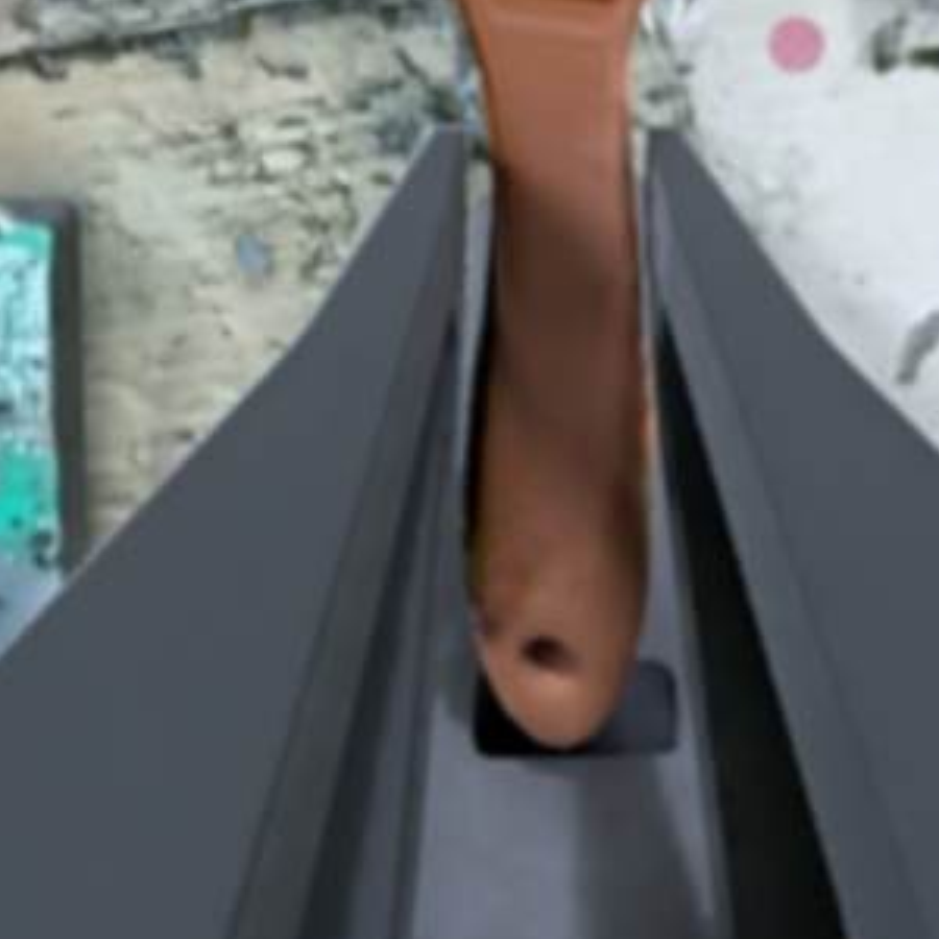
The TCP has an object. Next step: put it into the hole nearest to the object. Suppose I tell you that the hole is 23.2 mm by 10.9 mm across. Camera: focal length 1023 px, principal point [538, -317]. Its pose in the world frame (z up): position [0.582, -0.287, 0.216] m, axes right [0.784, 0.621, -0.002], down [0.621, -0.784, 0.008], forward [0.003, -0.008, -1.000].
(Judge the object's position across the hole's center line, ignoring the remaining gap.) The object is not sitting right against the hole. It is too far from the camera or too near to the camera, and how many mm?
Too near to the camera, by 5.2 mm.
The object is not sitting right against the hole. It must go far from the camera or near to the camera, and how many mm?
Far from the camera, by 5.2 mm.
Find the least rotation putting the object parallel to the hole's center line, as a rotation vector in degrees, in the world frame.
[-7, -6, 0]
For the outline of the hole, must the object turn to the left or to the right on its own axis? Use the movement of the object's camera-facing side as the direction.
right
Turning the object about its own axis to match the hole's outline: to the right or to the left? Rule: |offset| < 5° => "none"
right
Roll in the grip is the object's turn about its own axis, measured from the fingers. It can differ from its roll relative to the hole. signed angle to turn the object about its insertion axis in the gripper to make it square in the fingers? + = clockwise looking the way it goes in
-12°
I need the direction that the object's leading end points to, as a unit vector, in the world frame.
[0.62, -0.77, -0.17]
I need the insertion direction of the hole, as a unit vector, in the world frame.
[0.64, -0.77, 0.00]
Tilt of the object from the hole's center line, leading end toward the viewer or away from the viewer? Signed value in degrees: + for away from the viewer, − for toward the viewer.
+10
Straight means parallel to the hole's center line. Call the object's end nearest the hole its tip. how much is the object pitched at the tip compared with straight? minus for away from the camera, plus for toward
-10°
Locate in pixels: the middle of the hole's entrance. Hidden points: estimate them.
[576, 706]
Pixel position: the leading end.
[557, 714]
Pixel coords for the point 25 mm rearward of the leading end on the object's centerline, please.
[555, 518]
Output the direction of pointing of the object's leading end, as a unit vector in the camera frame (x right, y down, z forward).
[0.01, 0.98, 0.17]
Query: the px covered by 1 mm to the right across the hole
8.9
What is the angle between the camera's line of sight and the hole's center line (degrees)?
45
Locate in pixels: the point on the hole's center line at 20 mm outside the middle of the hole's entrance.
[572, 530]
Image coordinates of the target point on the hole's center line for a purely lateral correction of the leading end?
[575, 667]
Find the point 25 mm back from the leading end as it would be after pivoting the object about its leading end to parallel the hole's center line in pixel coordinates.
[553, 483]
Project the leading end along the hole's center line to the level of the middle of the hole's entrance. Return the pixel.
[558, 755]
